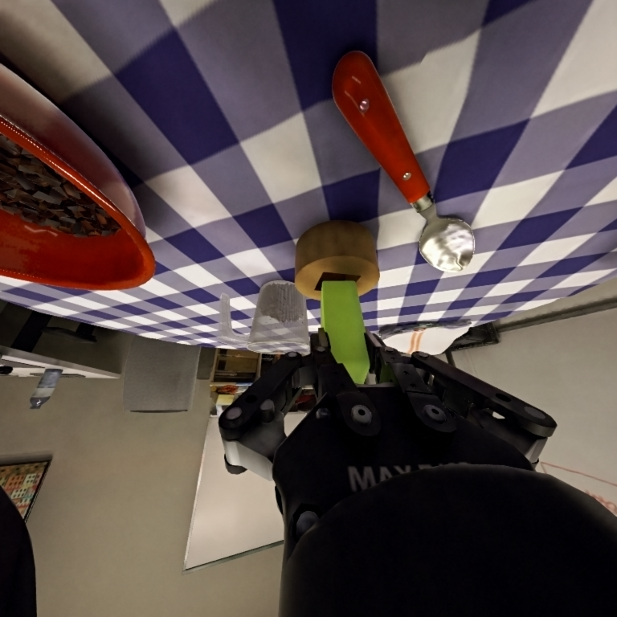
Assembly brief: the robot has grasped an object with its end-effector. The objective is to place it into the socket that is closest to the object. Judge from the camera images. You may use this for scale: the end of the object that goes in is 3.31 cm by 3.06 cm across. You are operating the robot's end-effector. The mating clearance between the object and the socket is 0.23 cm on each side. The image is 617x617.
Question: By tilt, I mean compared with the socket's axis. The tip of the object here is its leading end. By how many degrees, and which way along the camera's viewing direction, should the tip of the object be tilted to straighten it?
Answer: 11° toward the camera
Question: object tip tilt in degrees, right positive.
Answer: -2
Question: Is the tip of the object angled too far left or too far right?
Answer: Too far left
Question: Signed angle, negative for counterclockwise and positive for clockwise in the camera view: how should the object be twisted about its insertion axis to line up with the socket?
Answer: 11°
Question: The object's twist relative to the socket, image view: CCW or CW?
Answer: CCW
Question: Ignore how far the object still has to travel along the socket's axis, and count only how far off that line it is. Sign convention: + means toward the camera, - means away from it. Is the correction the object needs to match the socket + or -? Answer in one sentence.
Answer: The correction is +.
